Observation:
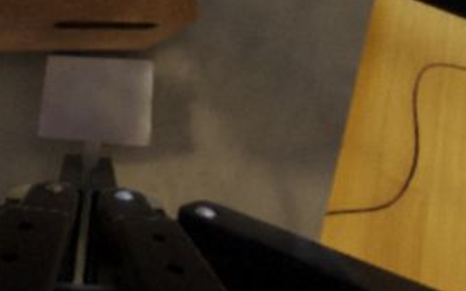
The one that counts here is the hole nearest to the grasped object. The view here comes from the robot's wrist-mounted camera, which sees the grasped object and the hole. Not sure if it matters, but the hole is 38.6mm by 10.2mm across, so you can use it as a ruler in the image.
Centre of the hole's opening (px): (107, 25)
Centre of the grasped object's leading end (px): (99, 59)
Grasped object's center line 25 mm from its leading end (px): (93, 136)
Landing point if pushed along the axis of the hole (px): (98, 25)
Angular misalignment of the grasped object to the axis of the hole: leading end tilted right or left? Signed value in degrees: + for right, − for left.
8
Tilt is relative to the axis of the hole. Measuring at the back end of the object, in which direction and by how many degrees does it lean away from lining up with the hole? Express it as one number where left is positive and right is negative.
+8°
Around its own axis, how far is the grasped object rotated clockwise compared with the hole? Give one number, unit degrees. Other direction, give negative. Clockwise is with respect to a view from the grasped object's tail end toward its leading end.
-25
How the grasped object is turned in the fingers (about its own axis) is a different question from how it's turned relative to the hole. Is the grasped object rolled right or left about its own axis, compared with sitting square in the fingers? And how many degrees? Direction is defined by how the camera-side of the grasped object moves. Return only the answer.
14° left
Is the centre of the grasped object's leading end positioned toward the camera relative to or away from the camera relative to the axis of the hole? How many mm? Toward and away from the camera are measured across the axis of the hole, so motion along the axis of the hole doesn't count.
Can't tell exactly from this view: somewhere between 7.0 mm toward and 3.0 mm away. I'd look again from closer, or from another side.
